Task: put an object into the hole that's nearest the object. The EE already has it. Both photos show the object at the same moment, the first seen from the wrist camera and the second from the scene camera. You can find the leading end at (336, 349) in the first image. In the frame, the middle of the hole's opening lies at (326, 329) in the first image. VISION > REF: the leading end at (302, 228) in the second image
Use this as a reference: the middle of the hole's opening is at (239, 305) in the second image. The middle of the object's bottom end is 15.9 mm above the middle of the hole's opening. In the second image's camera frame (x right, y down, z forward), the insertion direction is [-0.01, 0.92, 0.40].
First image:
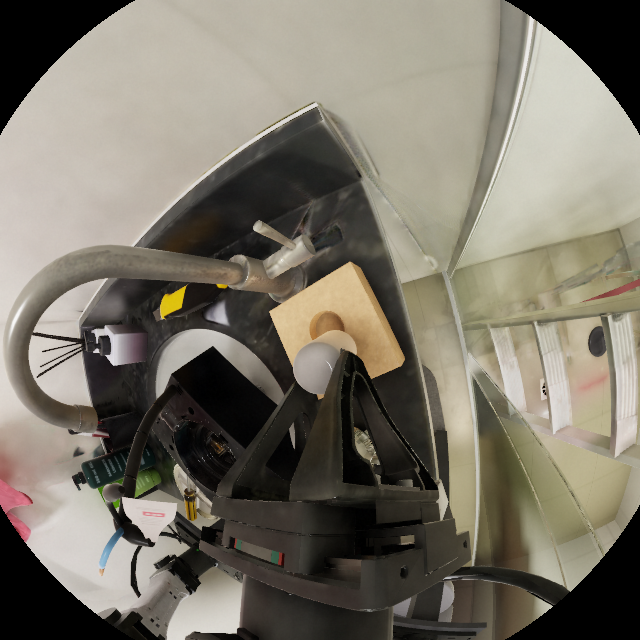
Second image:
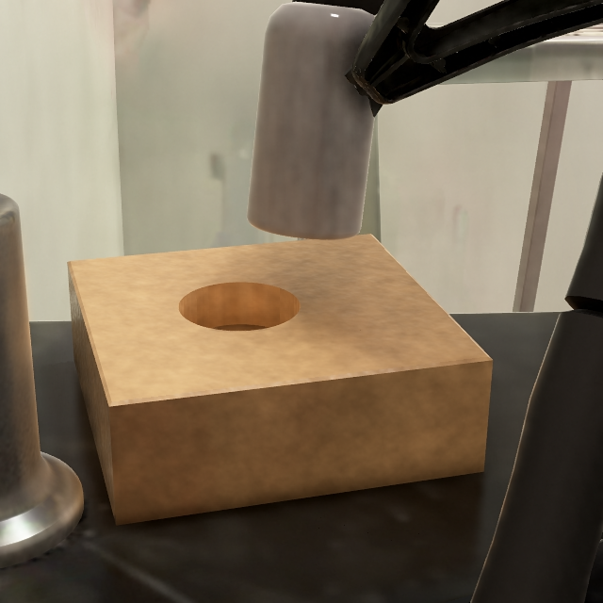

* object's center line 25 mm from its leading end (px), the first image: (328, 358)
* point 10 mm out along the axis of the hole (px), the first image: (321, 330)
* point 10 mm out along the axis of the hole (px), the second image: (239, 267)
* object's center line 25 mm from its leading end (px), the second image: (314, 129)
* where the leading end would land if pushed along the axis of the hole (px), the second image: (302, 287)
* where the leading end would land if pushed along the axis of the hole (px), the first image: (344, 347)
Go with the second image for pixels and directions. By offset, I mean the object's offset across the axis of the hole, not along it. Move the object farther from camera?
No
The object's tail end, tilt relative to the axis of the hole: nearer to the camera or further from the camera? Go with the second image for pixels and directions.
further
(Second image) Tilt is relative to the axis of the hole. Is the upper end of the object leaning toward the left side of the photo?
No
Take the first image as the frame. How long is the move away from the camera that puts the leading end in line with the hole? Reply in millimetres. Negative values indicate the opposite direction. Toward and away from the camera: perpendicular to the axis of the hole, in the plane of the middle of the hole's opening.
+10.7
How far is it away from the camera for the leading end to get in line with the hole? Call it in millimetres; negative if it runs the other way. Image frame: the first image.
+10.7
